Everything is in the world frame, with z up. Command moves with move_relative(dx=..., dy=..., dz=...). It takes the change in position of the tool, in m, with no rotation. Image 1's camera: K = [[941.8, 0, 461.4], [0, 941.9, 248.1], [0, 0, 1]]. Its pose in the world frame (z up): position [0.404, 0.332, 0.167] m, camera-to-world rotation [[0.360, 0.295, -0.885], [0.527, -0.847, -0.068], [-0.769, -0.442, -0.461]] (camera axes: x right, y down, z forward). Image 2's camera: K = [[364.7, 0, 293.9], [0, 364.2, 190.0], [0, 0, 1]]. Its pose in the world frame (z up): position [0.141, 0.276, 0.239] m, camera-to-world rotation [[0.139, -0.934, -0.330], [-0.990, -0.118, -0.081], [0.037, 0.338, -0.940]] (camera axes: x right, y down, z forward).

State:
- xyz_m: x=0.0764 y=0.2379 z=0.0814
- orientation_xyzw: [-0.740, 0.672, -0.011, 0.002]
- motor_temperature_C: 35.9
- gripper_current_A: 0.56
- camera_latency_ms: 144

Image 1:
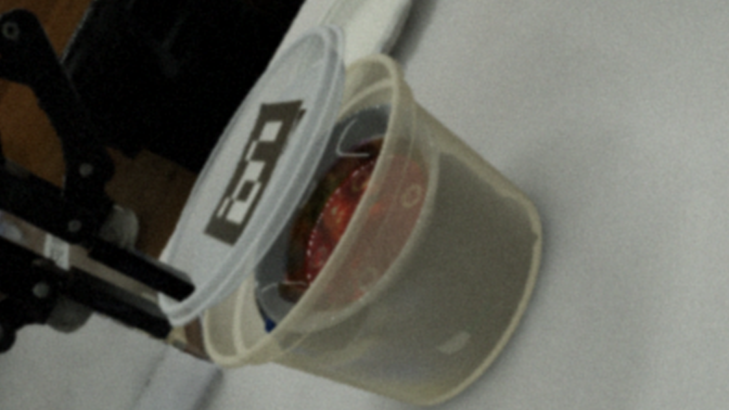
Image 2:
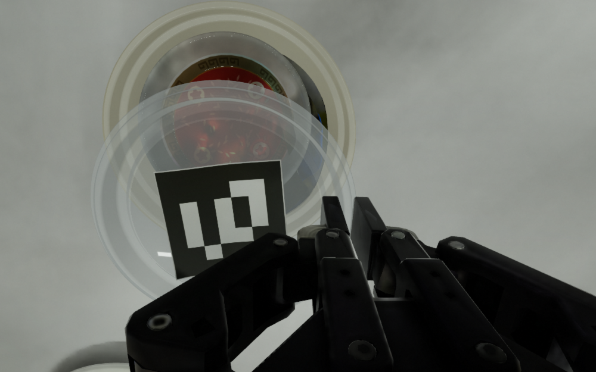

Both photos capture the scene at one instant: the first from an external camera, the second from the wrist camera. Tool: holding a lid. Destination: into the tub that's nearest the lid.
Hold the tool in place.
move_relative(dx=0.0000, dy=0.0000, dz=0.0000)
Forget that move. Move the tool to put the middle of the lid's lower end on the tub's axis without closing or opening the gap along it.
move_relative(dx=0.0334, dy=0.0016, dz=0.0000)
